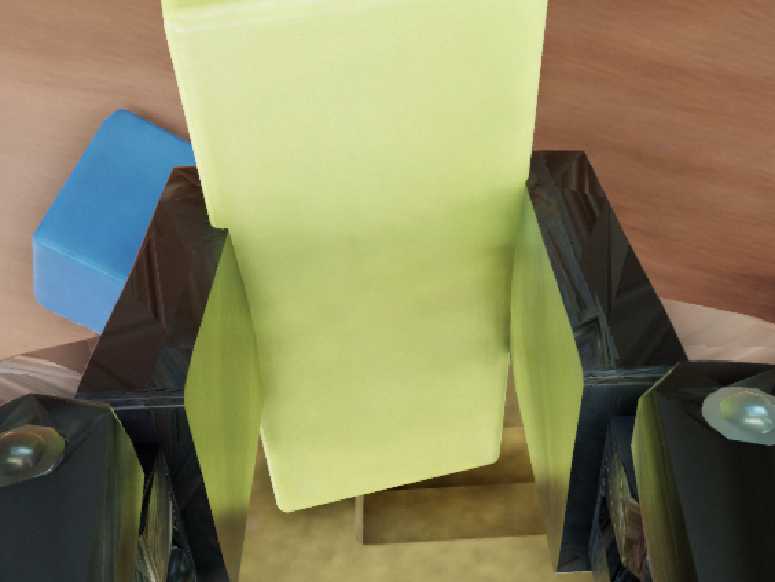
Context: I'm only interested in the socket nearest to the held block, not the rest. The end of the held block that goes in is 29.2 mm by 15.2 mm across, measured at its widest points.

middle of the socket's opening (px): (470, 481)
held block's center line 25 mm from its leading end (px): (370, 300)
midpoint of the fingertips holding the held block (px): (383, 242)
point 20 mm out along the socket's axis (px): (475, 383)
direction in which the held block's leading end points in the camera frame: [0.02, 0.70, 0.72]
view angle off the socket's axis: 36°
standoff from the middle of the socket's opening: 8.4 mm
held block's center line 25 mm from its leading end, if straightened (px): (367, 304)
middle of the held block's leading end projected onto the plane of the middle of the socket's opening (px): (383, 484)

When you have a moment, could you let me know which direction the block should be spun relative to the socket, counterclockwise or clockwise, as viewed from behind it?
Clockwise

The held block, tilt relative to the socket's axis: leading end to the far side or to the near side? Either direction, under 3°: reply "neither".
neither

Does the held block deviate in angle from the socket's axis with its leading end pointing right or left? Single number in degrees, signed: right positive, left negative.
-1

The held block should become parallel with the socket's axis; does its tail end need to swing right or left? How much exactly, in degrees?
1° left

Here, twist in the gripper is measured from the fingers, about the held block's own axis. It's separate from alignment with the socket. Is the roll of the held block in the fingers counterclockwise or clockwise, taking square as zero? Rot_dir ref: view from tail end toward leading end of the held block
counterclockwise
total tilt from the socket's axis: 2°
